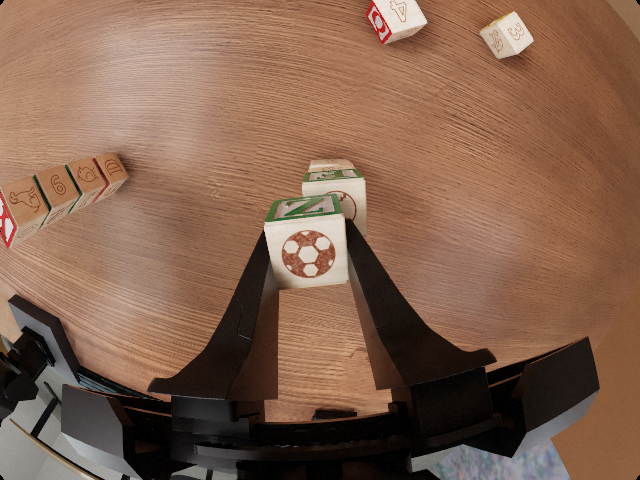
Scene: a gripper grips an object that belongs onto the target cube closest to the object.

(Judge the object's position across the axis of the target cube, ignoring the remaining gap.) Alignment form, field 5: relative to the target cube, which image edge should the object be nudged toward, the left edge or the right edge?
Right edge
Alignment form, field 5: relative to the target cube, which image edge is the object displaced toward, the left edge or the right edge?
Left edge
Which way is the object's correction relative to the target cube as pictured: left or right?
Right
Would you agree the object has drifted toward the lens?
No
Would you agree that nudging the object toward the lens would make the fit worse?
No
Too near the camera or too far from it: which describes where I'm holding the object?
Too far from it.
